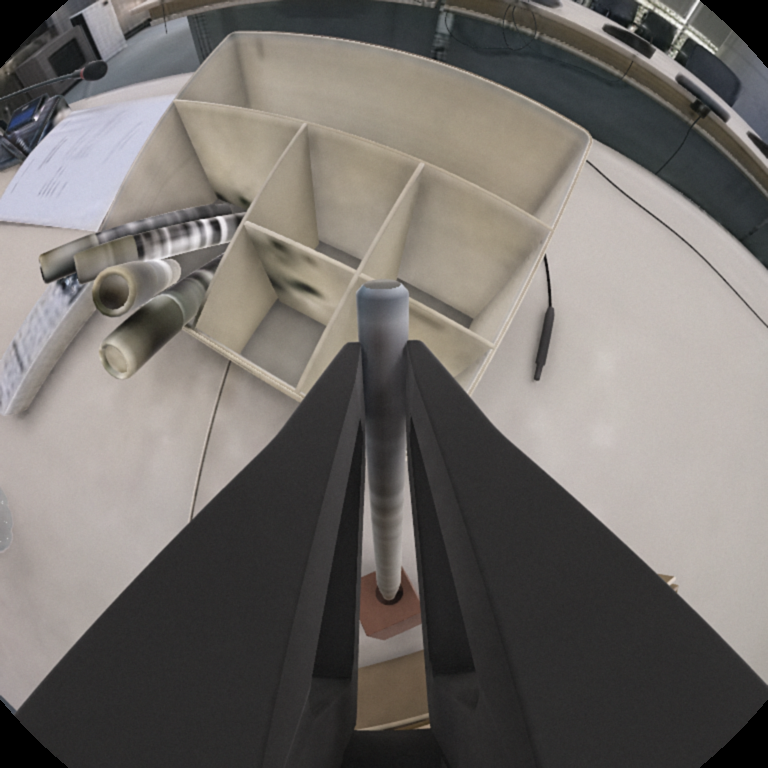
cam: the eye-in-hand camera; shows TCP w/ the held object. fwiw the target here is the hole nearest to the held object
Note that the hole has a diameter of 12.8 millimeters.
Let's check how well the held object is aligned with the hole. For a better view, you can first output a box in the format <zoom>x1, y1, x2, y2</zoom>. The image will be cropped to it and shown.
<zoom>350, 540, 450, 640</zoom>
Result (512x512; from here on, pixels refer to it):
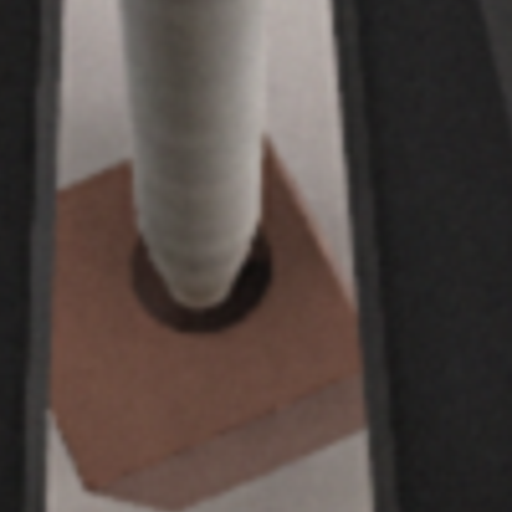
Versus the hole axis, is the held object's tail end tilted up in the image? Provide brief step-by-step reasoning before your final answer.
Leading end at (199, 283)
50 mm back along its center line: (194, 6)
If it were straight, that would be at (53, 147)
The difference has a component of 142.1 px up in the image
At about 14.33 px/mm, that's 142.1 / 14.33 = 9.9 mm
Its tail end leans asin(9.9 / 50) = 11° that way, so its leading end points down in the image
Final answer: Yes
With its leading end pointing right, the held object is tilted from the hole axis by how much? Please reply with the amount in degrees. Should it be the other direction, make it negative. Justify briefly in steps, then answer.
Leading end at (199, 283)
50 mm back along its center line: (194, 6)
If it were straight, that would be at (53, 147)
The difference has a component of 133.2 px right
At about 15.27 px/mm, that's 133.2 / 15.27 = 8.7 mm
Its tail end leans asin(8.7 / 50) = 10° that way, so its leading end points left
Final answer: -10
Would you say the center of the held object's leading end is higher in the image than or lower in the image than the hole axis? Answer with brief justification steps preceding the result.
Leading end at (199, 283), hole at (200, 267)
Gap along the axis ≈ 1.5 mm
Pushed straight in, it lands at (202, 286)
Its miss has a component of 19.6 px down in the image
Scale that way ≈ 10.44 px/mm
Offset = 19.6 / 10.44 = 1.9 mm
Final answer: Lower
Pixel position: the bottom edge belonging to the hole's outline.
(201, 335)
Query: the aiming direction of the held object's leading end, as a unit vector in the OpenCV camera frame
[0.02, 0.84, 0.54]
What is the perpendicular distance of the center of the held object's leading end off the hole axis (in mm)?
1.9 mm
